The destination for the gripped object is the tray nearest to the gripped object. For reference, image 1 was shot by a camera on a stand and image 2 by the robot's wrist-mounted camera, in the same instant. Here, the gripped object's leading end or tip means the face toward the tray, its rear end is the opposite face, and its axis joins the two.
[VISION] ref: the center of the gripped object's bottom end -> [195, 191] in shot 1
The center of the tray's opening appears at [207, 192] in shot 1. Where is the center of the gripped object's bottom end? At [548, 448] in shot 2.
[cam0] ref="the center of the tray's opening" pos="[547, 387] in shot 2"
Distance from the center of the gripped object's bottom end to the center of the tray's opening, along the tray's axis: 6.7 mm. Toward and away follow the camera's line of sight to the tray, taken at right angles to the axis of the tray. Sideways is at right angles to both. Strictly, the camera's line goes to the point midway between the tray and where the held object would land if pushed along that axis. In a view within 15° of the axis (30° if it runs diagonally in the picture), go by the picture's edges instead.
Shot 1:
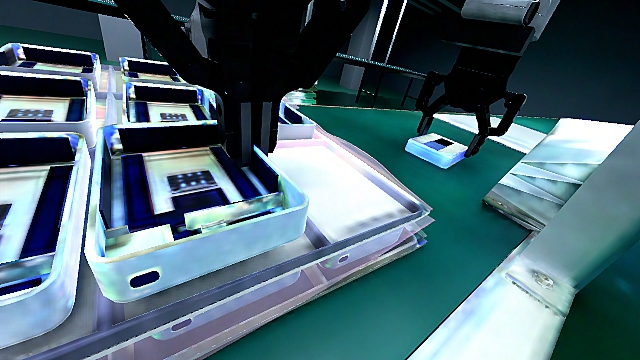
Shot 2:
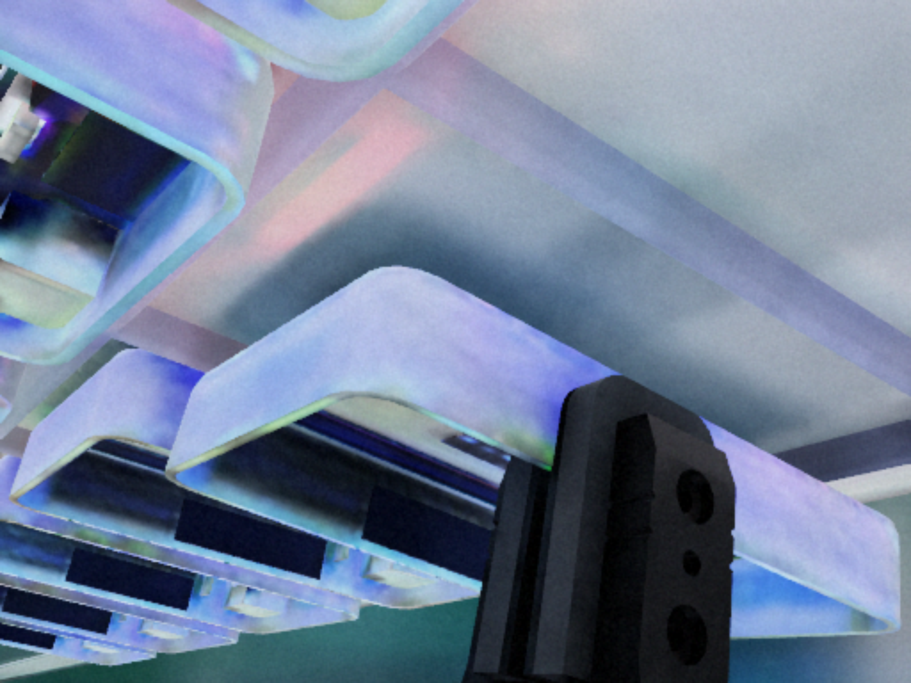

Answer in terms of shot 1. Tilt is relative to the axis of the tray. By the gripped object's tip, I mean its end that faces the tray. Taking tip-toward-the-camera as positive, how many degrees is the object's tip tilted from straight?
2 degrees
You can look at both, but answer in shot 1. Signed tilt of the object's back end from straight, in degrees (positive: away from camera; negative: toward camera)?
+2°
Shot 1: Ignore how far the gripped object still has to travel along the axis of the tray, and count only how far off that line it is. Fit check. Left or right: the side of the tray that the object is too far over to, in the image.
Left
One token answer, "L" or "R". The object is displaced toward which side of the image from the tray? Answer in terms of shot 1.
L
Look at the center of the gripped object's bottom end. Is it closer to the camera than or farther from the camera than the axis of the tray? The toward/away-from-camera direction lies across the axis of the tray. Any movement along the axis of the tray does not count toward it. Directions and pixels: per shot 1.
closer
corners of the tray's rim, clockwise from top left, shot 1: [110, 149], [242, 143], [327, 245], [109, 326]
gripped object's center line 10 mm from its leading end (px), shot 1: [193, 174]
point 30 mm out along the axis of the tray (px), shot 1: [206, 142]
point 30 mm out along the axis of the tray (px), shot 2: [532, 566]
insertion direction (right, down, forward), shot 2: [0.12, -0.88, 0.46]
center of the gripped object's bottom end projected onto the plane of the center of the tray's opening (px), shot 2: [551, 412]
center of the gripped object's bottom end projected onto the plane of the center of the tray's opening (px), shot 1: [195, 202]
